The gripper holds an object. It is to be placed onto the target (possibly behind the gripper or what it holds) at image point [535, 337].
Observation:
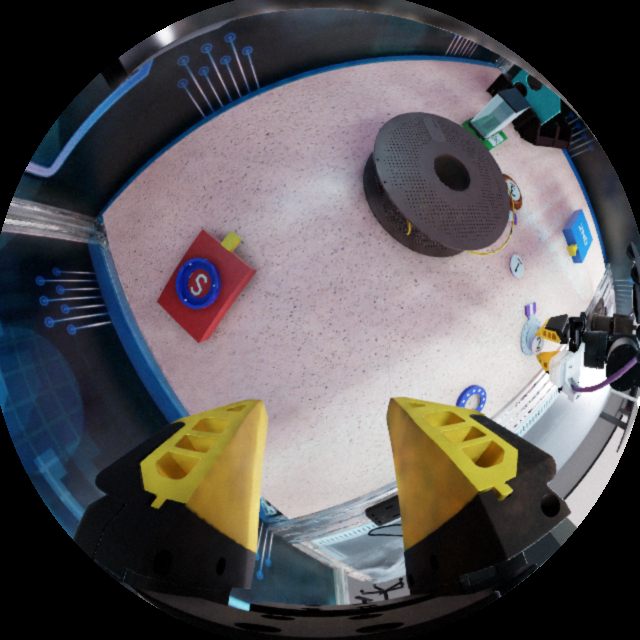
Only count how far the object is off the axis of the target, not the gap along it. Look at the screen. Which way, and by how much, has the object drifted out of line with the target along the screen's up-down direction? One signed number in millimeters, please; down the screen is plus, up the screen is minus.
+10 mm
